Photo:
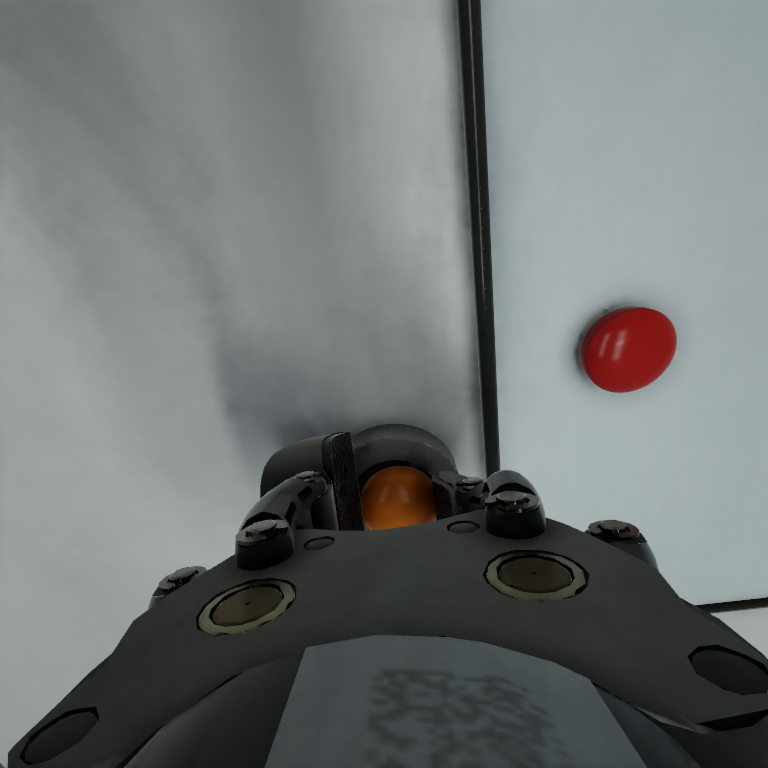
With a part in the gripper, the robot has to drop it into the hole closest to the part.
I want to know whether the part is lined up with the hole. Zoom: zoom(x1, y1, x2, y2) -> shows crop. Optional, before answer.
zoom(330, 390, 500, 560)
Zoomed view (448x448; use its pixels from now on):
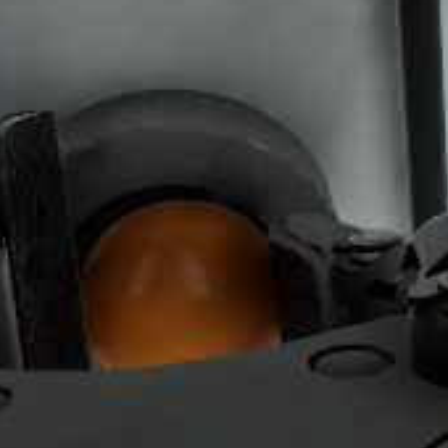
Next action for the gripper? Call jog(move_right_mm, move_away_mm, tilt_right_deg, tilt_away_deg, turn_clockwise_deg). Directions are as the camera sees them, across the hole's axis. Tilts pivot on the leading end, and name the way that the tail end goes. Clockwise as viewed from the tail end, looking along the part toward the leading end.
jog(-1.6, 1.6, 0, 1, 0)
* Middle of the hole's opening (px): (170, 279)
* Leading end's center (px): (181, 281)
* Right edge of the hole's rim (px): (283, 272)
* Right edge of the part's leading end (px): (281, 274)
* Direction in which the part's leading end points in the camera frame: [-0.02, -0.39, 0.92]
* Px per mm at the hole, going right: 6.7
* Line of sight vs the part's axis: 39°
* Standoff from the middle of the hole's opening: 0.003 m
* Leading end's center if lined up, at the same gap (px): (171, 290)
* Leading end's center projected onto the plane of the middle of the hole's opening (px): (180, 270)
